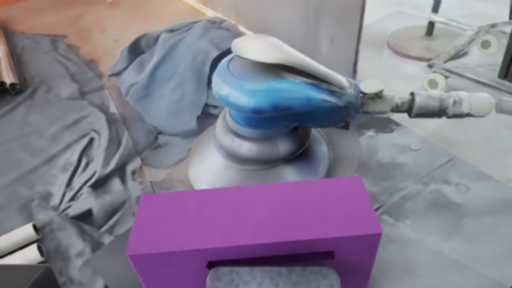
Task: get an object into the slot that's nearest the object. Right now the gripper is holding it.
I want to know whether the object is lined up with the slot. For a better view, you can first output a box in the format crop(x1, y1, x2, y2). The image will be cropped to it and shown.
crop(130, 38, 380, 288)
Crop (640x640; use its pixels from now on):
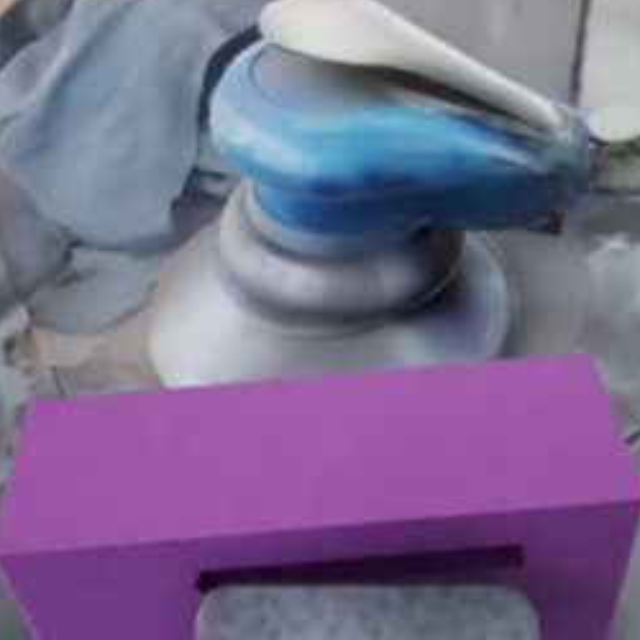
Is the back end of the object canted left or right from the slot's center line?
left
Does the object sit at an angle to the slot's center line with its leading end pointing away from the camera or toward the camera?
toward
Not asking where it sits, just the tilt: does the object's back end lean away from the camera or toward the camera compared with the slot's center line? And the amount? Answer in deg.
10° away
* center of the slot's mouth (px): (363, 568)
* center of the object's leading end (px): (364, 580)
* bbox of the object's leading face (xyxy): [214, 575, 517, 585]
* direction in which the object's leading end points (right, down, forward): [0.01, -0.77, 0.63]
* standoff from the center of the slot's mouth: 2.5 mm
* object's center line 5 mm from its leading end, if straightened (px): (367, 606)
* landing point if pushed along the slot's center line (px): (363, 568)
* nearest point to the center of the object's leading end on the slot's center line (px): (364, 581)
